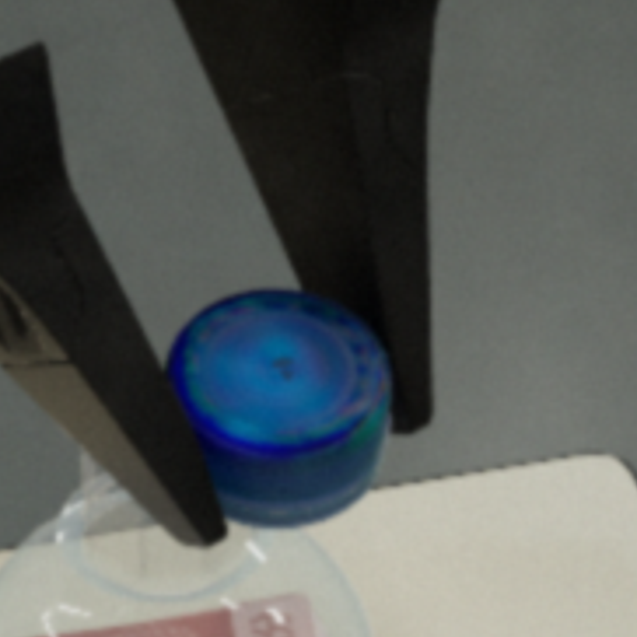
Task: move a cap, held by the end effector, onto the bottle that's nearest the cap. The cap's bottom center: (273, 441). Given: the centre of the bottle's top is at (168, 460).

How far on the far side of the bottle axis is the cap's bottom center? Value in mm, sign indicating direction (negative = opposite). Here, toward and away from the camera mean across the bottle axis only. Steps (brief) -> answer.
Bottom at (273, 441), bottle at (168, 460)
Gap along the axis ≈ 6.0 mm
Pushed straight on, it lands at (273, 474)
Its miss has a component of 15.1 px towards the camera
Scale that way ≈ 4.19 px/mm
Offset = 15.1 / 4.19 = 3.6 mm
Answer: -3.6

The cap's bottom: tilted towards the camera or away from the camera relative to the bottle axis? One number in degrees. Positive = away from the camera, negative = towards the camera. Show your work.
If it were straight, the cap would be seen about 53° from end-on
It's seen about 40° from end-on
Its back end leans 53 - 40 = 13° towards the camera, so its bottom points away from the camera
Answer: 13

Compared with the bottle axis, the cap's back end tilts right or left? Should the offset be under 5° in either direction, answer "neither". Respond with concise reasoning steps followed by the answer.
Bottom at (273, 441)
10 mm back along its center line: (276, 395)
If it were straight, that would be at (274, 384)
The difference has a component of 1.8 px right
At about 7.11 px/mm, that's 1.8 / 7.11 = 0.3 mm
Its back end leans asin(0.3 / 10) = 2° that way, so its bottom points left
Answer: neither

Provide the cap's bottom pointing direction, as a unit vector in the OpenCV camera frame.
[-0.04, 0.51, 0.86]
